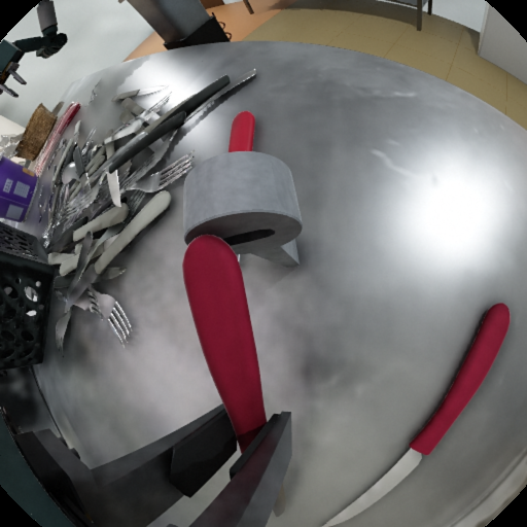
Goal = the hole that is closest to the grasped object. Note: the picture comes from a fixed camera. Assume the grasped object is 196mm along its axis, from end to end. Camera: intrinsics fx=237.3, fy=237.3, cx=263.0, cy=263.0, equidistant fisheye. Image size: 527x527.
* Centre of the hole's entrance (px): [243, 238]
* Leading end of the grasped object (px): [203, 234]
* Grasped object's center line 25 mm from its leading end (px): [219, 312]
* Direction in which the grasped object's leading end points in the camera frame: [-0.16, -0.98, -0.15]
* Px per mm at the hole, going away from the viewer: 1.0
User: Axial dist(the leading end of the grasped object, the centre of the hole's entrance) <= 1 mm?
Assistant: Yes
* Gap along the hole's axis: 1 mm
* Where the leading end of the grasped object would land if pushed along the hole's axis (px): [203, 232]
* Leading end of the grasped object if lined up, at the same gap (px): [244, 240]
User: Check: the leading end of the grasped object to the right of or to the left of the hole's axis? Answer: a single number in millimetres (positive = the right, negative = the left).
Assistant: -13
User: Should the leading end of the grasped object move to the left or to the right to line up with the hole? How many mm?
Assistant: 13 mm right
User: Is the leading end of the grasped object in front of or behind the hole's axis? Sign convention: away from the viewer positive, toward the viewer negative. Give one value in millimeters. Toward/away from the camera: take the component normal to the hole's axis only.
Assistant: -9
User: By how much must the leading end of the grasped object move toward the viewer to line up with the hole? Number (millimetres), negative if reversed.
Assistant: -9
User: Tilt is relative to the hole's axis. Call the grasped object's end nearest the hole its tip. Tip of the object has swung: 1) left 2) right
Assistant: 1
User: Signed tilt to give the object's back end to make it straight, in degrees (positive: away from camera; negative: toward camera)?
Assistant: -21°
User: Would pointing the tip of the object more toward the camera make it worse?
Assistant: Yes
